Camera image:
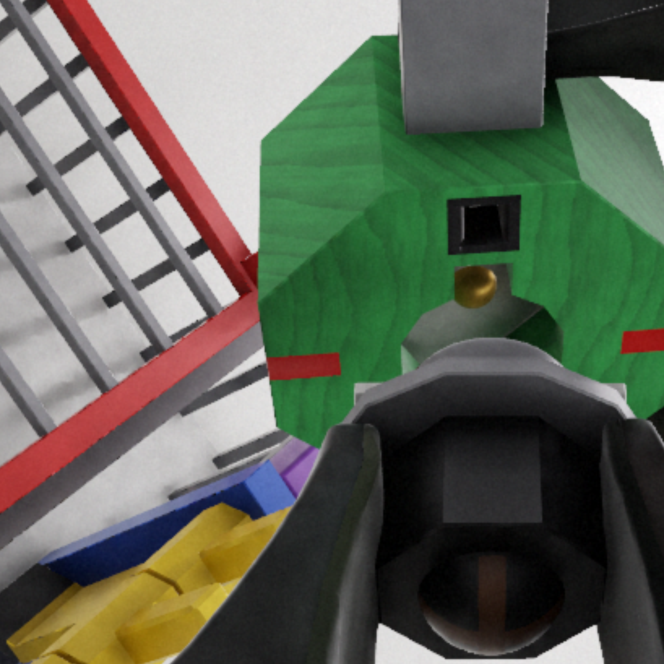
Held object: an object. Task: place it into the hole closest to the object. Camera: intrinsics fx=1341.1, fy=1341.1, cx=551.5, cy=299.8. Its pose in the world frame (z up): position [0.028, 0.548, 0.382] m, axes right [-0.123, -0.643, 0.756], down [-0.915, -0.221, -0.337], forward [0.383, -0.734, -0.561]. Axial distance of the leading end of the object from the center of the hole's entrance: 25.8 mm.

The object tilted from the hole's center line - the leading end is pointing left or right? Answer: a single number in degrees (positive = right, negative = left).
6.0

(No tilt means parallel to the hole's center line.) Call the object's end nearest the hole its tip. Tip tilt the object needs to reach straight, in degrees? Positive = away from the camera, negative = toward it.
-2.3°

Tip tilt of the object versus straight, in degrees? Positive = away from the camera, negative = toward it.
+2.3°

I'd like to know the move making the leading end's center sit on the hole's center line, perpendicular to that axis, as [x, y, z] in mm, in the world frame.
[-7.3, -13.3, -11.0]

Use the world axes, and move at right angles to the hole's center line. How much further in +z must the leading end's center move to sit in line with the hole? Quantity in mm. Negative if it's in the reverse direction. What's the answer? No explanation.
-11.0

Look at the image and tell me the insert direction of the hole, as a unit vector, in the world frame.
[0.92, -0.28, -0.28]

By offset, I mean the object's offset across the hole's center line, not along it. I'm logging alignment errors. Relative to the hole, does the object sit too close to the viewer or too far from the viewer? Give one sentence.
It sits too close to the viewer.

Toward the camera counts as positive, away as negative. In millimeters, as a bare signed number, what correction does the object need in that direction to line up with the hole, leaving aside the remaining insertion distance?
-18.7

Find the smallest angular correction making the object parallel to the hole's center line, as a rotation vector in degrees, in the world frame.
[2, 3, 5]

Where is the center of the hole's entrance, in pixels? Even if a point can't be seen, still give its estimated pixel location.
(483, 352)

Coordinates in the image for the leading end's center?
(490, 394)

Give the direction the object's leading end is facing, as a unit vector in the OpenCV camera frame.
[-0.04, -0.67, 0.74]

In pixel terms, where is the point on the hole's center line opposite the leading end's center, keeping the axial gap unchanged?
(503, 482)

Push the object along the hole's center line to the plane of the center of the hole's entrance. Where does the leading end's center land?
(471, 264)

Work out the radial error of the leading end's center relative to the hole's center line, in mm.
18.7 mm
